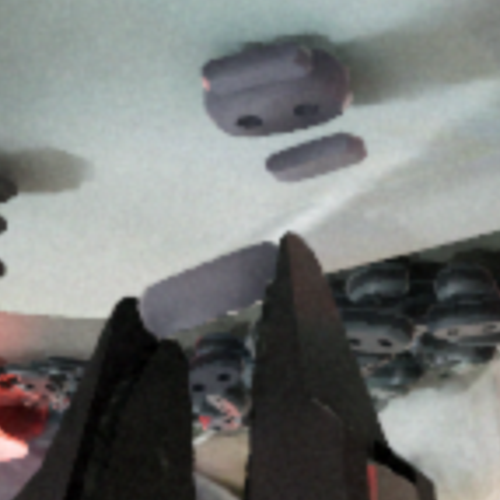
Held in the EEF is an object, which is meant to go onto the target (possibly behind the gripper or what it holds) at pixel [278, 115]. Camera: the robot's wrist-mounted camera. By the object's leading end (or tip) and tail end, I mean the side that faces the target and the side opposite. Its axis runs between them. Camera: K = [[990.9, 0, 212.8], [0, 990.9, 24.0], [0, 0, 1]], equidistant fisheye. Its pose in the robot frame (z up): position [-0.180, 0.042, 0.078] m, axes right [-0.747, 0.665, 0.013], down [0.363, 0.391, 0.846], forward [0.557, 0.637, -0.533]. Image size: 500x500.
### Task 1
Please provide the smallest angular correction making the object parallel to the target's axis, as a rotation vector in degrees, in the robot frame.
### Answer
[23, 6, 0]
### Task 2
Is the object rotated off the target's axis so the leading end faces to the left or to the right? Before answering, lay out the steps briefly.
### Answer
Leading end at (206, 265)
10 mm back along its center line: (232, 334)
If it were straight, that would be at (207, 337)
The difference has a component of 24.6 px to the right
At about 7.58 px/mm, that's 24.6 / 7.58 = 3.2 mm
Its tail end leans asin(3.2 / 10) = 19° that way, so its leading end points to the left
So: left
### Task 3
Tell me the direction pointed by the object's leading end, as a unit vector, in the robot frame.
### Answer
[0.10, -0.39, -0.91]
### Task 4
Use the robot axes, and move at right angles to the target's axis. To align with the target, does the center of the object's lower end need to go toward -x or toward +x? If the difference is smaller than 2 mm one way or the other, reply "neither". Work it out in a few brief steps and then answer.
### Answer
Move to the right ≈ 10.6 mm, along [-0.77, 0.64, 0.00]
Move away from the viewer ≈ 1.4 mm, along [0.64, 0.77, 0.00]
x: 10.6 × -0.77 + 1.4 × 0.64 = -7.3 mm
So: -x
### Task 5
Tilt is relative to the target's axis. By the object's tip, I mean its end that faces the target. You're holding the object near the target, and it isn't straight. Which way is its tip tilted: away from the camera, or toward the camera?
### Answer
toward
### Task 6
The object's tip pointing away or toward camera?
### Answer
toward
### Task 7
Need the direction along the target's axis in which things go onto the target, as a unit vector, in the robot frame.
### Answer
[0.00, 0.00, -1.00]
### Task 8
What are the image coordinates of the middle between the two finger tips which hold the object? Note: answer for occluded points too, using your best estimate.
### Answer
(214, 268)
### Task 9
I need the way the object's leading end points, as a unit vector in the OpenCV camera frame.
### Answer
[-0.35, -0.89, 0.29]
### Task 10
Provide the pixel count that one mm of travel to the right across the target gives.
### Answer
6.9
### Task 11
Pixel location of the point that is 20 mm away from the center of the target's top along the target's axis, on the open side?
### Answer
(284, 245)
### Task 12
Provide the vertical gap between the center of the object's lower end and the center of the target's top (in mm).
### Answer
23.0 mm
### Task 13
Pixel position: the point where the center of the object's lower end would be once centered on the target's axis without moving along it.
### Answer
(285, 266)
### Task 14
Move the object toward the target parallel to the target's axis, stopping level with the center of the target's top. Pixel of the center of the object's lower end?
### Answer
(205, 113)
